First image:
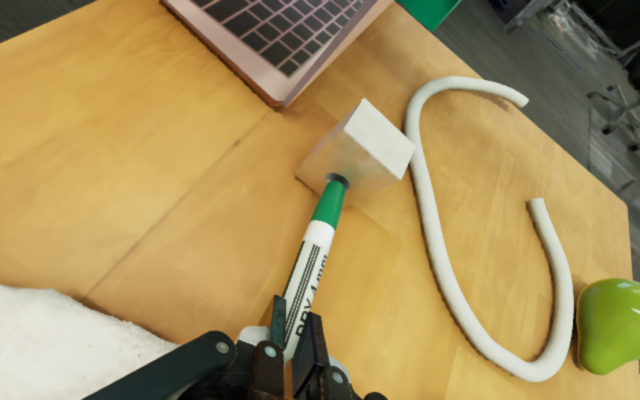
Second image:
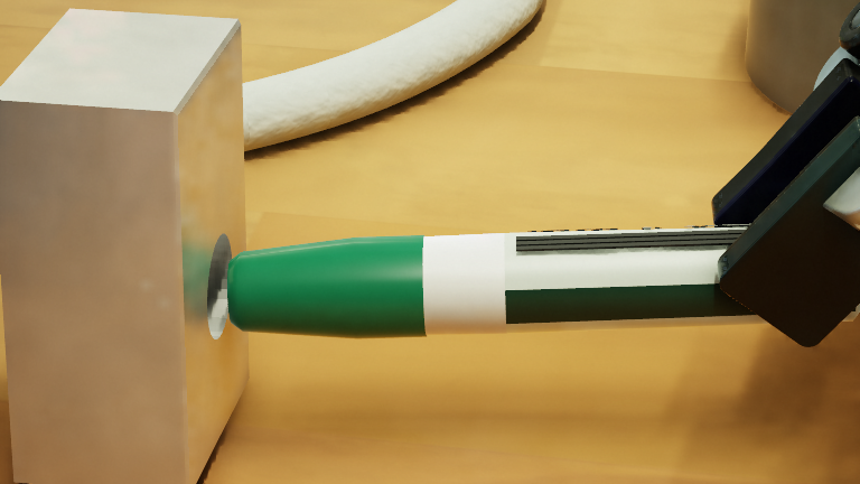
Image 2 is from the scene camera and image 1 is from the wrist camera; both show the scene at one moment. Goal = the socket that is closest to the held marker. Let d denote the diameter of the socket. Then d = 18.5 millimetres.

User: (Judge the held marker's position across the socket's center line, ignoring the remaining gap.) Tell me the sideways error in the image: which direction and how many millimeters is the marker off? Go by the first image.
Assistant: Right, 0.6 mm
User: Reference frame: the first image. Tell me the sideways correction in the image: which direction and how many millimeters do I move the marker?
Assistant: Left, 0.6 mm
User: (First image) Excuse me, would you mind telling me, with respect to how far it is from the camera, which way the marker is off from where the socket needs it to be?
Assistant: Too far from the camera
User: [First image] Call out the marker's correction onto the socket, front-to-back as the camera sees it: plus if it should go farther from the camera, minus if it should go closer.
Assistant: -1.6 mm
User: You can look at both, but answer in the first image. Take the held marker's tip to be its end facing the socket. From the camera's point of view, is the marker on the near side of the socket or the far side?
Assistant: The far side.
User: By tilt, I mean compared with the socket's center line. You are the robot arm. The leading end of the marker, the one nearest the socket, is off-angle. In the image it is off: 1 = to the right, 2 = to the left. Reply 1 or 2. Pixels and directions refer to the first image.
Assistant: 2
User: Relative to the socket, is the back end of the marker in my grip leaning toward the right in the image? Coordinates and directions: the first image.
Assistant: Yes
